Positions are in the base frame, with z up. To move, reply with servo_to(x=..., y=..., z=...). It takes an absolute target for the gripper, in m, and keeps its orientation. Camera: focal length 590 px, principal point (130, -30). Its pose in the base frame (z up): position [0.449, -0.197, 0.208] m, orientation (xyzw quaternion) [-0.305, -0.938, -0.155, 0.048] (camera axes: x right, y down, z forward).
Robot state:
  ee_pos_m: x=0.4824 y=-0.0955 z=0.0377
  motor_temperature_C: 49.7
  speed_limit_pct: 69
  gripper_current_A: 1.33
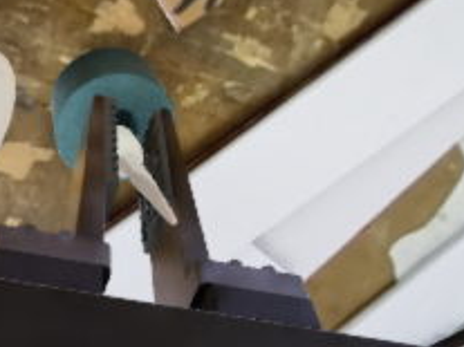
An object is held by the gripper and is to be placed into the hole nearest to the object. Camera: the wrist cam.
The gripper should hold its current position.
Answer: servo_to(x=0.4824, y=-0.0955, z=0.0377)
